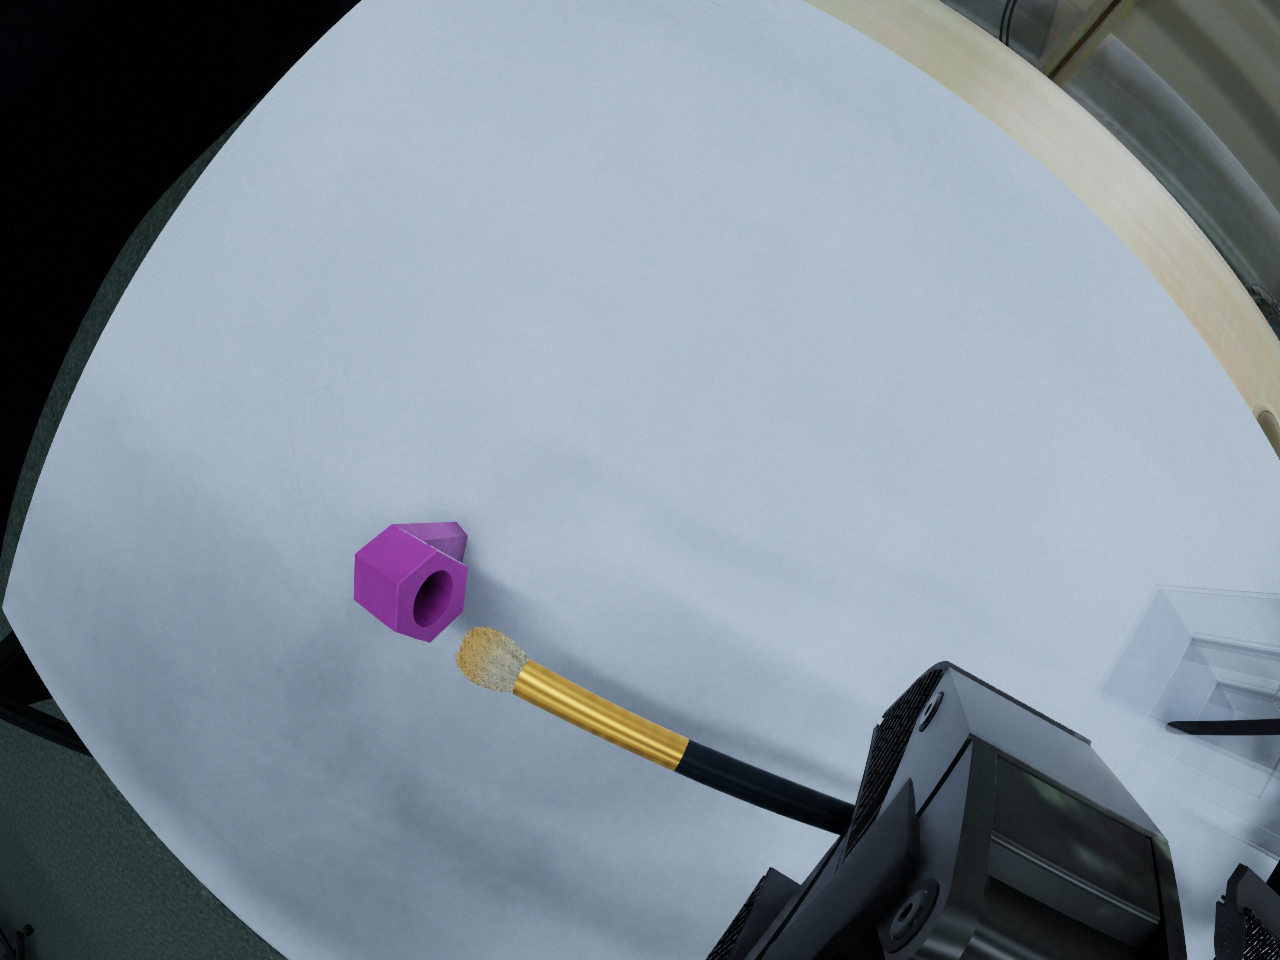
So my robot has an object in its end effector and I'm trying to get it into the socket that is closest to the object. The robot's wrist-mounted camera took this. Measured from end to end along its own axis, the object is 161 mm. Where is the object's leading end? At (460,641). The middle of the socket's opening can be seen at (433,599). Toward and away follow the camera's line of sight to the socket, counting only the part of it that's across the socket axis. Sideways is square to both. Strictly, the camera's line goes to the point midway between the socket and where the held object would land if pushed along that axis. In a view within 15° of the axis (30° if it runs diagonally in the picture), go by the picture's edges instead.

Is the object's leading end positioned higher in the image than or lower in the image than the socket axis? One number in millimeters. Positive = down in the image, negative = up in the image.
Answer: 5
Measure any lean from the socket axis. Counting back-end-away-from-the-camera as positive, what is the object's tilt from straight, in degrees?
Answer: 19 degrees
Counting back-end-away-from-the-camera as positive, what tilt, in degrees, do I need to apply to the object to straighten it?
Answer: -19 degrees
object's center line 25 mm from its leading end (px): (562,697)
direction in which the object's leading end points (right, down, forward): [-0.90, -0.40, 0.17]
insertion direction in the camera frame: [-0.84, -0.28, 0.47]
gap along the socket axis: 13 mm
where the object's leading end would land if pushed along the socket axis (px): (422,615)
